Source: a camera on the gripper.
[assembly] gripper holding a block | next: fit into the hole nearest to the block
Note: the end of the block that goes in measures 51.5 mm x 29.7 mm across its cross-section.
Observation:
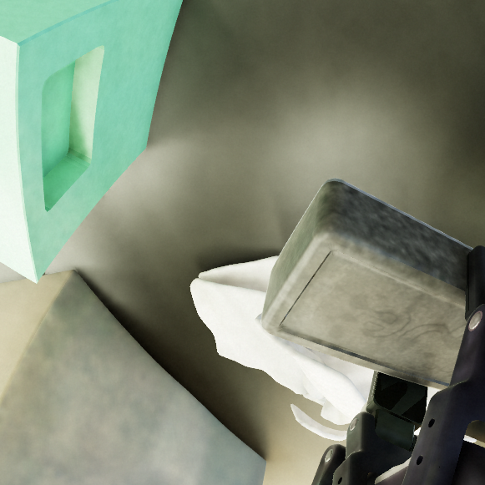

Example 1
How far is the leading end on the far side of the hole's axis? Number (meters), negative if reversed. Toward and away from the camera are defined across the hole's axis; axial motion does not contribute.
-0.002

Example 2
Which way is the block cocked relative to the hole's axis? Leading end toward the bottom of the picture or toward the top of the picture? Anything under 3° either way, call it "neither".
neither

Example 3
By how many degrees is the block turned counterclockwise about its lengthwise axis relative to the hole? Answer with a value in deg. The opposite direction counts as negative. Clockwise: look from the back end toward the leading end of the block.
-6

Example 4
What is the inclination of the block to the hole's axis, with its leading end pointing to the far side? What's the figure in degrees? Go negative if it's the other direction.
-5

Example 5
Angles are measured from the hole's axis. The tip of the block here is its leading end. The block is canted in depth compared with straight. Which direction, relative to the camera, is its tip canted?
Toward the camera
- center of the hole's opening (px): x=70, y=130
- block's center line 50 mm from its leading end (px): x=416, y=306
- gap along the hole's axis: 0.088 m
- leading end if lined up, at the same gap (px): x=295, y=235
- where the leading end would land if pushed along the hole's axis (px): x=60, y=144
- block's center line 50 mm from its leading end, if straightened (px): x=422, y=305
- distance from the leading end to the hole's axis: 0.006 m
